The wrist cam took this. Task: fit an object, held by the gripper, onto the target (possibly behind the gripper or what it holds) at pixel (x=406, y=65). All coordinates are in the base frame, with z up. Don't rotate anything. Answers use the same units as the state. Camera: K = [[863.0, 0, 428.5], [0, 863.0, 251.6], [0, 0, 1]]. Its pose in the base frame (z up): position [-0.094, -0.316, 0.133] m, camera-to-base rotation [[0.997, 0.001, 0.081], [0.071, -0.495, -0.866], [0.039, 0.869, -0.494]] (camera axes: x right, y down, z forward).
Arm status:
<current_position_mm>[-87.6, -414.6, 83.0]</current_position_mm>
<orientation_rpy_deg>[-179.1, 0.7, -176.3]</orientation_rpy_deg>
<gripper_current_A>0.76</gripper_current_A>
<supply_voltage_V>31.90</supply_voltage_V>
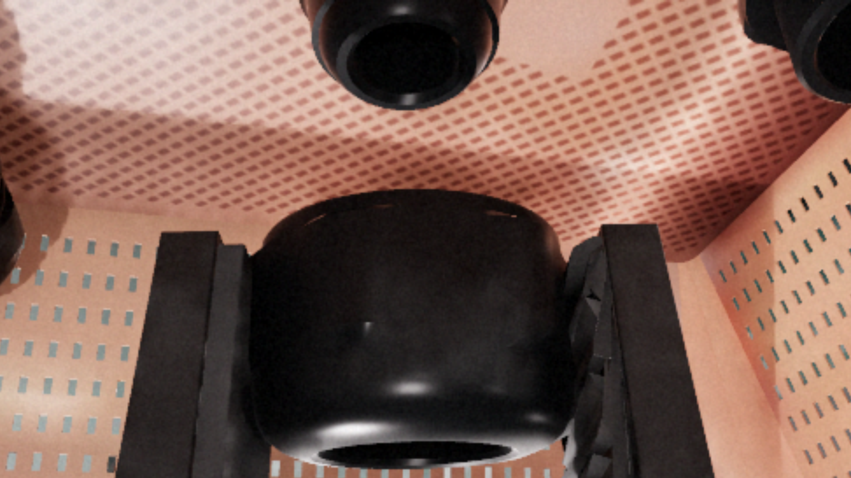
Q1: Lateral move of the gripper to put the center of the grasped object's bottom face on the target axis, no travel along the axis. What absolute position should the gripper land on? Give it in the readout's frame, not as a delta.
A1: [-87.6, -411.1, 83.0]
